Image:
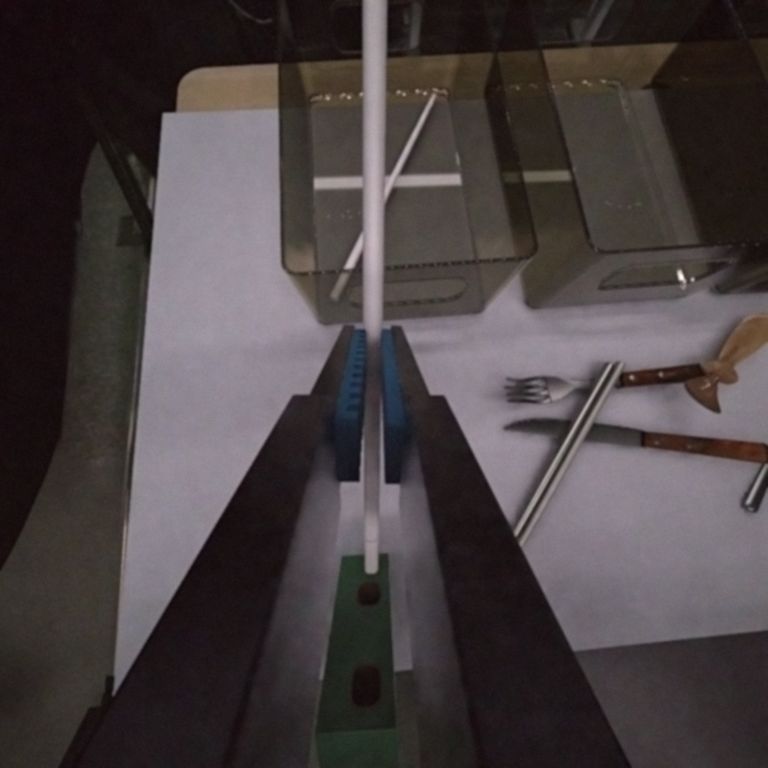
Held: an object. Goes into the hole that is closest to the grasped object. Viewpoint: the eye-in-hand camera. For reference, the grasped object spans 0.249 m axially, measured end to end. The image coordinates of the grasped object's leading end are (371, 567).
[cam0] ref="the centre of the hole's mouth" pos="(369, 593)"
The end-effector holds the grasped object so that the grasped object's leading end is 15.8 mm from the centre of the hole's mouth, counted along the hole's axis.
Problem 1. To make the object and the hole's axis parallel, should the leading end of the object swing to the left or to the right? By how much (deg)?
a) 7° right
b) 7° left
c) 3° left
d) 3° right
d
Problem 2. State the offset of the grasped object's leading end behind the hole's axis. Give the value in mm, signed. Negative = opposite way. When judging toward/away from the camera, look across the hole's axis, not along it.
1.4
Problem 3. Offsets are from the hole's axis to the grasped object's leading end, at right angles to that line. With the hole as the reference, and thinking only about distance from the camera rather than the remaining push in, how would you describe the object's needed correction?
Closer to the camera
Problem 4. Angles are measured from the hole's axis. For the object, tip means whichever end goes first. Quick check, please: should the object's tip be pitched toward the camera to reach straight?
Yes
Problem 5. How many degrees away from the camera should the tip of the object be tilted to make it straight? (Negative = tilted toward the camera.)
-11°
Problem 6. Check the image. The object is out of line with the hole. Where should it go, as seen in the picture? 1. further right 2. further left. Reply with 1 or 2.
2
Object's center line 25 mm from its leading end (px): (371, 536)
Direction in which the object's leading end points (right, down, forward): [-0.02, 0.91, 0.42]
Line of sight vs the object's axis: 30°
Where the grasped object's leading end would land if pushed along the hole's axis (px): (373, 590)
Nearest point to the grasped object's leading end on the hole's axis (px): (367, 570)
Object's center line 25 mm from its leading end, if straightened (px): (368, 528)
